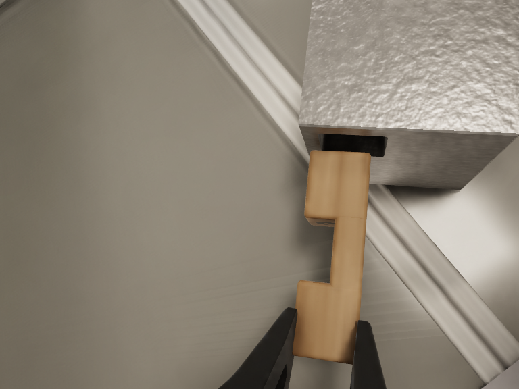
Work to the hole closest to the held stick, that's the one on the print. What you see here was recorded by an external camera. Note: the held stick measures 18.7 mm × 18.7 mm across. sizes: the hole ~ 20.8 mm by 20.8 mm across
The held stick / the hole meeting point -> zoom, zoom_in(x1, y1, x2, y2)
zoom_in(199, 30, 519, 350)
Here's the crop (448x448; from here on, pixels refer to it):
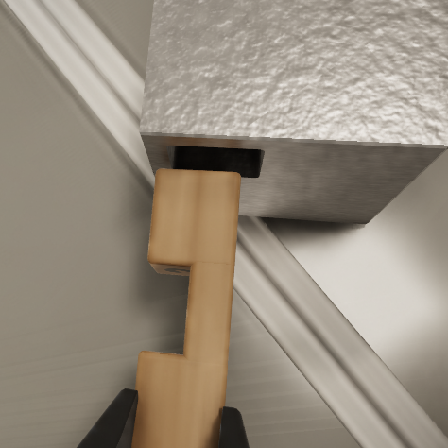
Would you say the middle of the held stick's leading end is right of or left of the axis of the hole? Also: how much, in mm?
left, 3.2 mm
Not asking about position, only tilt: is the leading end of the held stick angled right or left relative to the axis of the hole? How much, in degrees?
left, 1°
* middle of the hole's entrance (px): (214, 162)
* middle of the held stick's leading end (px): (199, 180)
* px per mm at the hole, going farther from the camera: 1.4
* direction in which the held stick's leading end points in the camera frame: [0.11, -0.98, 0.18]
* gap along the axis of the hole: 3.6 mm
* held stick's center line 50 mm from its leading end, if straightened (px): (179, 399)
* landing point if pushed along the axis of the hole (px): (200, 166)
